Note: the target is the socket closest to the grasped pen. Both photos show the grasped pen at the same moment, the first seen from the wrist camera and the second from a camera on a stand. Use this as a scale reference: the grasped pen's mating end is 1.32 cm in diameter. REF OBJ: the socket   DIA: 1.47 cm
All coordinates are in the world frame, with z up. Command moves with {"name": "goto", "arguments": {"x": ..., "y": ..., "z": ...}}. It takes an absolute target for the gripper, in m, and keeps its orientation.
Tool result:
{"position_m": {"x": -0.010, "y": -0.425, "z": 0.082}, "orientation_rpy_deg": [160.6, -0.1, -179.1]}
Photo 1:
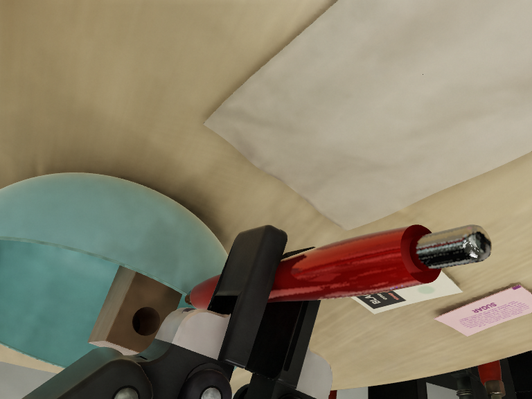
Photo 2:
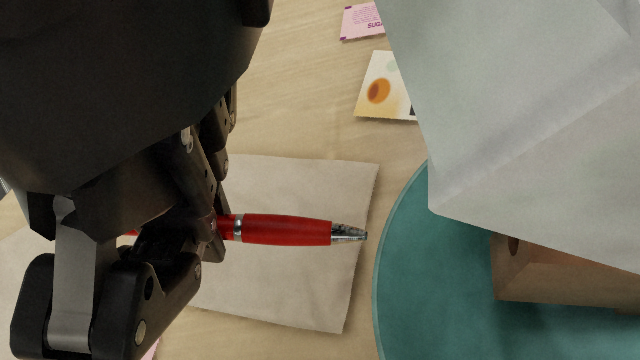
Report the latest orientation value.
[160.6, -0.1, -179.1]
